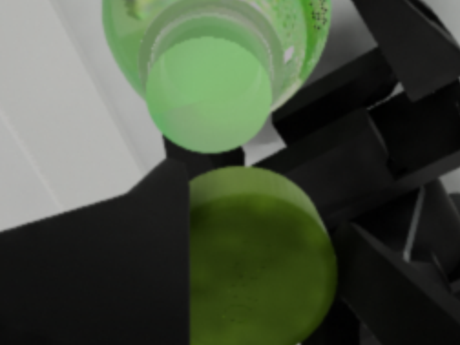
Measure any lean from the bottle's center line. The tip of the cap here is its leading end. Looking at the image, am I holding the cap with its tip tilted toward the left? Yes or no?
Yes
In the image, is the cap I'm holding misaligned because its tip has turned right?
No
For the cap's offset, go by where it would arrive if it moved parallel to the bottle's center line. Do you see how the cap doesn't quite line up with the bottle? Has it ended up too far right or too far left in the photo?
It's ended up too far right.
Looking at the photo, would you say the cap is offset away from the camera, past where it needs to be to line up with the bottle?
Yes
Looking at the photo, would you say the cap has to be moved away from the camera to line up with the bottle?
No
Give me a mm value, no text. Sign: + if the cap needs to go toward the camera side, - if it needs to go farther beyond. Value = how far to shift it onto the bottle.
12.6
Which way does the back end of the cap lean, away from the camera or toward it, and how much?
Toward the camera, 13 degrees.
